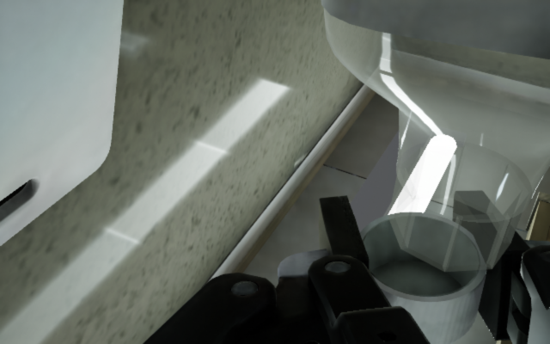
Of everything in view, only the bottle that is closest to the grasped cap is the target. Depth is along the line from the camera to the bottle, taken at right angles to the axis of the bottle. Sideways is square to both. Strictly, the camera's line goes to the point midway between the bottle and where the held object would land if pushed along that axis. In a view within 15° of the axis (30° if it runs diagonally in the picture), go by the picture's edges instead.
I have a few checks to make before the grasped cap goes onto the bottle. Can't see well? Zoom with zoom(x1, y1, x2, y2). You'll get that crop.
zoom(270, 64, 550, 344)
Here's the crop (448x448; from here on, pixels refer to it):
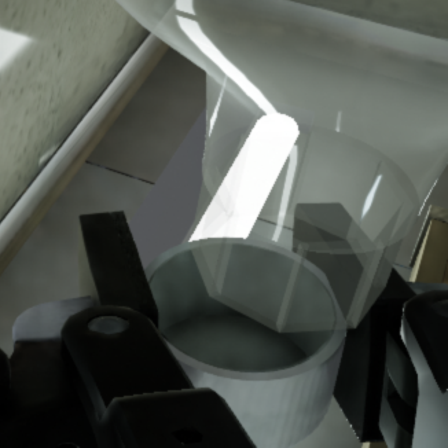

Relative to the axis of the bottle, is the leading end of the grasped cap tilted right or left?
Left

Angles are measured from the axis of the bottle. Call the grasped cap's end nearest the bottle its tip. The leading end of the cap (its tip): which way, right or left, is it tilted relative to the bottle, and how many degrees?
Left, 5°

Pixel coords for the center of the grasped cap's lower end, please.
(239, 302)

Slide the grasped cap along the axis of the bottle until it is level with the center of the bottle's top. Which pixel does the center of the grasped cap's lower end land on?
(258, 227)

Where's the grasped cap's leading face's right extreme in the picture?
(348, 327)

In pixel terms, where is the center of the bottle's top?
(285, 265)

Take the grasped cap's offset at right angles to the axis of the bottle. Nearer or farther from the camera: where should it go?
nearer

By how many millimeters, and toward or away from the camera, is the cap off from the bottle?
6 mm away from the camera.

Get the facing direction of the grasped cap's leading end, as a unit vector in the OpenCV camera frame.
[-0.03, -0.81, -0.59]
